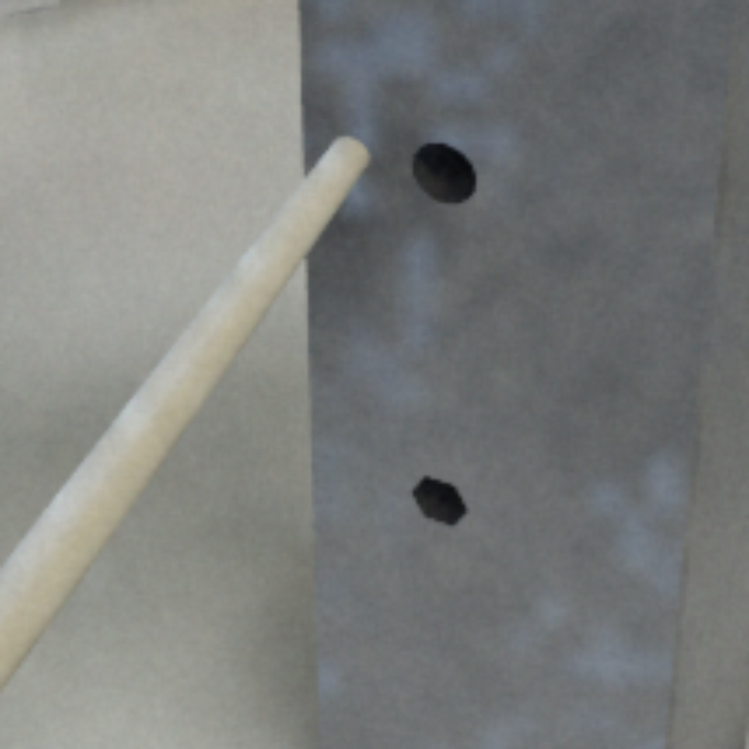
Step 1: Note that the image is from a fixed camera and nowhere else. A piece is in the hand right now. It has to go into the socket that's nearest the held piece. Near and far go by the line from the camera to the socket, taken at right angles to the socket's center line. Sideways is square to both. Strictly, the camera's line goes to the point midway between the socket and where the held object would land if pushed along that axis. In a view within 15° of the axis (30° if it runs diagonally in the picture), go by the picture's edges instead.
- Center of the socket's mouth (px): (444, 173)
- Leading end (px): (354, 149)
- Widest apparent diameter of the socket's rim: 70 px
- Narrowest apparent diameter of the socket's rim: 54 px
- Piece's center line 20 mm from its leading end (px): (227, 321)
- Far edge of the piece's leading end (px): (346, 157)
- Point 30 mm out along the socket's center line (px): (268, 377)
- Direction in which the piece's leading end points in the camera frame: [0.52, -0.68, 0.51]
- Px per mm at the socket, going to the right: 12.3
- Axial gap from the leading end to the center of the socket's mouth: 2.9 mm
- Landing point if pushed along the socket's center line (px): (370, 132)
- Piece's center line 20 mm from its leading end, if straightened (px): (234, 277)

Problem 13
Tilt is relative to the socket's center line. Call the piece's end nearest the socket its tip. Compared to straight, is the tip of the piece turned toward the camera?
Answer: Yes

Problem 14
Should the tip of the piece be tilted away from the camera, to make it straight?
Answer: Yes
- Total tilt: 15 degrees
